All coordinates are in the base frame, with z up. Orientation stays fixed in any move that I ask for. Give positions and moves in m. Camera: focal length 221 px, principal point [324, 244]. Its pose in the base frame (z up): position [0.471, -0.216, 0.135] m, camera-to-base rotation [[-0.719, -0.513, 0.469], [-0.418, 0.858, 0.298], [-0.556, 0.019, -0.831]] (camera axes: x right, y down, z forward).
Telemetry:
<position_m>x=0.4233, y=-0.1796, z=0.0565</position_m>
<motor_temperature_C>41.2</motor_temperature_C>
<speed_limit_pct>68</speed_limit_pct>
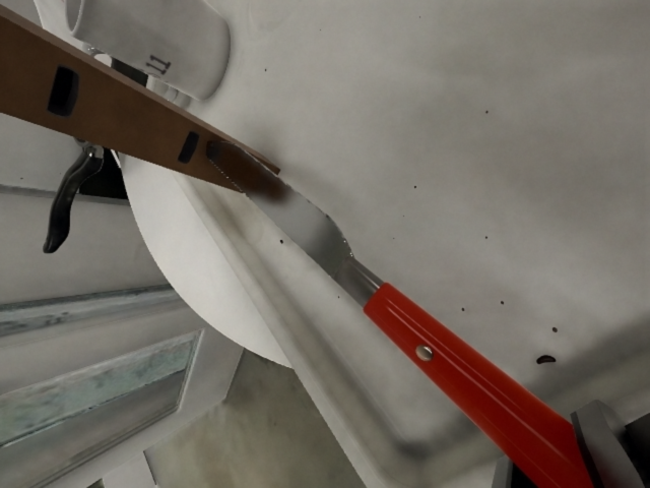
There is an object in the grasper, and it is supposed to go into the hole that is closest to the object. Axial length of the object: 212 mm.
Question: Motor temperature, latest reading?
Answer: 41.2 C
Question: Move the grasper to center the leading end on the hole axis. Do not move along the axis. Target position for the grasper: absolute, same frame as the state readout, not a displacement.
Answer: x=0.4240, y=-0.1735, z=0.0644
